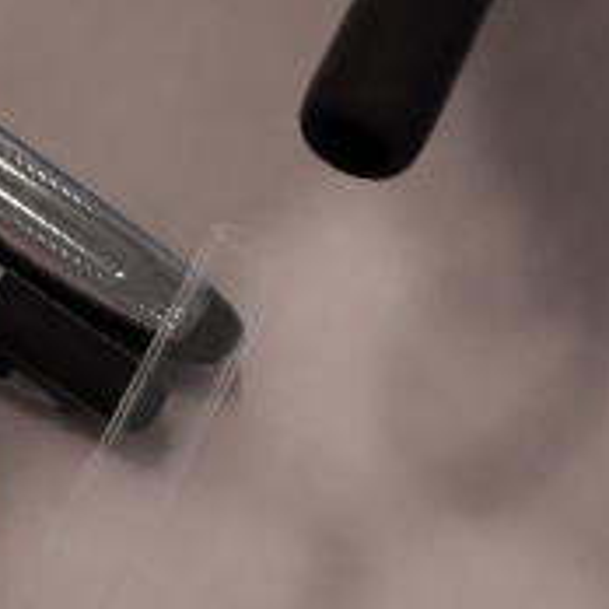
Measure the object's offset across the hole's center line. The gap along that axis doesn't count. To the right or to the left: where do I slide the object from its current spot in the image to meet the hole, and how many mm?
To the right, 3.0 mm

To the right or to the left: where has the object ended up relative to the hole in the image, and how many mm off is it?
To the left, 3.0 mm

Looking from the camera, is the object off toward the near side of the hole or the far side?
Near side

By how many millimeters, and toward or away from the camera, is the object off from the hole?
1.7 mm toward the camera.

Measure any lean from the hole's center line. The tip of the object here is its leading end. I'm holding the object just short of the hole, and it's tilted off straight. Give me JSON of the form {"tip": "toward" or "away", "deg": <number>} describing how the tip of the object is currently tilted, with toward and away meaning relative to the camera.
{"tip": "toward", "deg": 8}

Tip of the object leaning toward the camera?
Yes
